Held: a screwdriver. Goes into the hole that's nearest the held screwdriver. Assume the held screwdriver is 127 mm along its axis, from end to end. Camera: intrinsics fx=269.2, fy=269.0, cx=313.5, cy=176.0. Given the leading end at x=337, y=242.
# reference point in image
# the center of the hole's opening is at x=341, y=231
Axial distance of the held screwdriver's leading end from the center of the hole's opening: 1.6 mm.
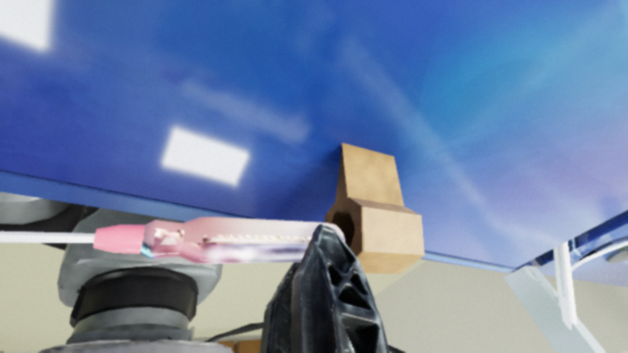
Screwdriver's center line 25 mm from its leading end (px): x=291, y=241
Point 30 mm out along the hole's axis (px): x=281, y=225
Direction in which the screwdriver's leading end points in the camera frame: [0.82, 0.15, 0.56]
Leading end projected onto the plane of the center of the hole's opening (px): x=340, y=242
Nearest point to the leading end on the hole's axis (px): x=338, y=230

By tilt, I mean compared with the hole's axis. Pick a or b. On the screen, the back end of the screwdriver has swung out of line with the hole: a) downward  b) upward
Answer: a

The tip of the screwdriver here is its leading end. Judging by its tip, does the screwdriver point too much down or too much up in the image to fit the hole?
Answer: up

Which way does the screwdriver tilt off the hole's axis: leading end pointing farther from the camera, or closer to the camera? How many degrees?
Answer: 8° farther

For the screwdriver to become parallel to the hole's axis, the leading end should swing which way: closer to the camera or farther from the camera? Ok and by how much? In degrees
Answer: 8° closer
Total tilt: 8°
